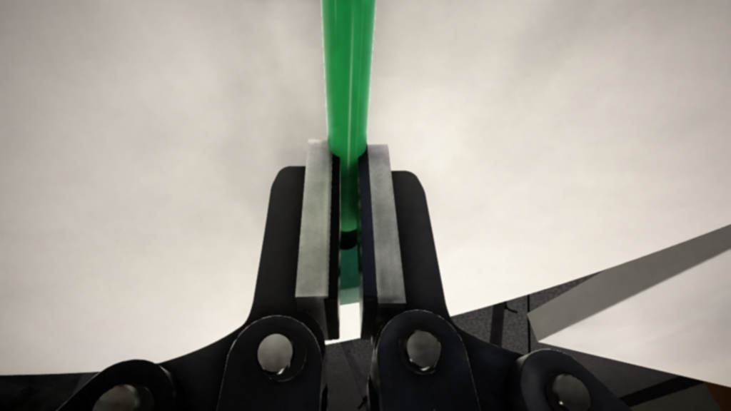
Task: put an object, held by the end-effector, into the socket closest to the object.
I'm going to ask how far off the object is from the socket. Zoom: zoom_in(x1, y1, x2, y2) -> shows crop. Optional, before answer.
zoom_in(280, 130, 430, 280)
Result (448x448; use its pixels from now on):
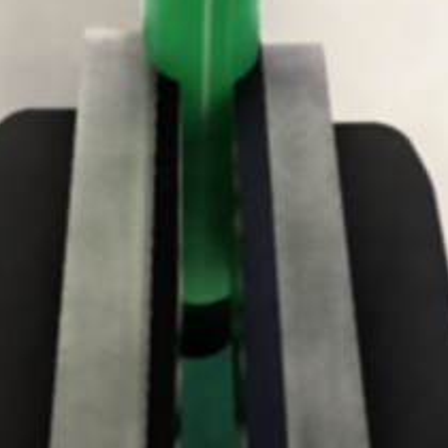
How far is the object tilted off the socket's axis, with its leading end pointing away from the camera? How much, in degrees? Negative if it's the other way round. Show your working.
Leading end at [199, 266]
20 mm back along its center line: [204, 110]
If it were straight, that would be at [202, 173]
The difference has a component of 67.8 px further from the camera
At about 12.31 px/mm, that's 67.8 / 12.31 = 5.5 mm
Its rear end leans asin(5.5 / 20) = 16° that way, so its leading end points nearer to the camera
=> -16
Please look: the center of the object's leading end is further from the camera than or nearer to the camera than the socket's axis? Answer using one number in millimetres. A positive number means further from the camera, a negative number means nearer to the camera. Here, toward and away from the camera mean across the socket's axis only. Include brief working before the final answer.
Leading end at [199, 266], socket at [194, 315]
Gap along the axis ≈ 22.9 mm
Pushed straight in, it lands at [197, 336]
Its miss has a component of 21.6 px nearer to the camera
Scale that way ≈ 8.79 px/mm
Offset = 21.6 / 8.79 = 2.5 mm
=> -2.5
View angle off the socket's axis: 17°
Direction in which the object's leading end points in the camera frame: [-0.06, 0.61, 0.79]
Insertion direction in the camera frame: [-0.06, 0.37, 0.93]
